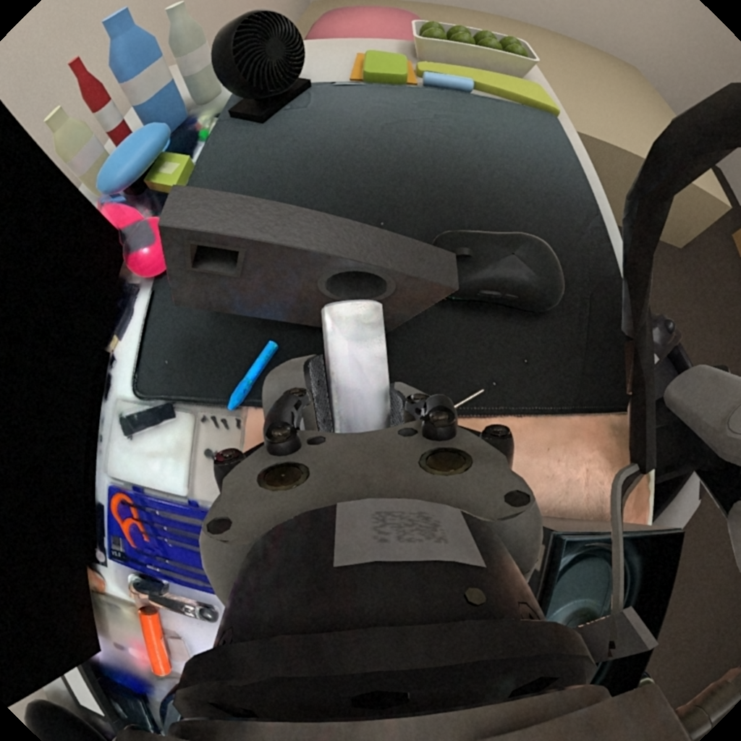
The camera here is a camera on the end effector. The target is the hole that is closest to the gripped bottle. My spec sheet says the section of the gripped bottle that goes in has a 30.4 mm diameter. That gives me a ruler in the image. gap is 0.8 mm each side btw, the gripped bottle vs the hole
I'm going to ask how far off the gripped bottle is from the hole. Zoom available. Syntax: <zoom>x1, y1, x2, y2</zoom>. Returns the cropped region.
<zoom>200, 200, 440, 440</zoom>
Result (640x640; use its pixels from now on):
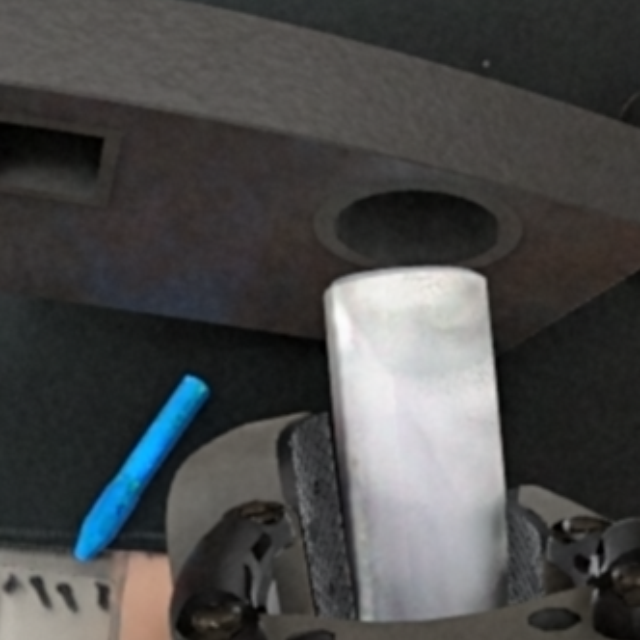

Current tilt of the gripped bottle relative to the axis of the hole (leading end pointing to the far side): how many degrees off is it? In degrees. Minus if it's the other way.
-14

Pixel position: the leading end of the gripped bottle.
(403, 275)

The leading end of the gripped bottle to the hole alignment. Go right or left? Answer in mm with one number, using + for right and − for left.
2.3

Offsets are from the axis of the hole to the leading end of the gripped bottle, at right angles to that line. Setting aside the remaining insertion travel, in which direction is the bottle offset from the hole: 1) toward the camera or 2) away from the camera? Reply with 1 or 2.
2

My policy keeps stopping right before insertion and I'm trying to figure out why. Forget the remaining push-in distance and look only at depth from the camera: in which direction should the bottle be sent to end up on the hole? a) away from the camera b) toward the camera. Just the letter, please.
b

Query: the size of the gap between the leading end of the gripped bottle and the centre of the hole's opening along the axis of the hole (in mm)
8.7 mm

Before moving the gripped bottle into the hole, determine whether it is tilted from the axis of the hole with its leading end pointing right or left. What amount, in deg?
left, 7 degrees

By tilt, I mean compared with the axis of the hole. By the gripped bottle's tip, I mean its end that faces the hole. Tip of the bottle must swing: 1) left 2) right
2

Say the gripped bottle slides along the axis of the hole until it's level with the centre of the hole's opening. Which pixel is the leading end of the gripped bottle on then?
(405, 235)

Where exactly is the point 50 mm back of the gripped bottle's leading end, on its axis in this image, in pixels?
(426, 539)

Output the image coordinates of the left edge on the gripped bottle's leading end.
(328, 282)

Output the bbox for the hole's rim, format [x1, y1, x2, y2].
[333, 189, 501, 266]

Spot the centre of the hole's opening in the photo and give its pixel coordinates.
(417, 231)

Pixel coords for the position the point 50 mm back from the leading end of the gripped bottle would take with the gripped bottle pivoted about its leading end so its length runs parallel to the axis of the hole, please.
(393, 539)

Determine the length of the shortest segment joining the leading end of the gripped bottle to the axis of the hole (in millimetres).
3.0 mm
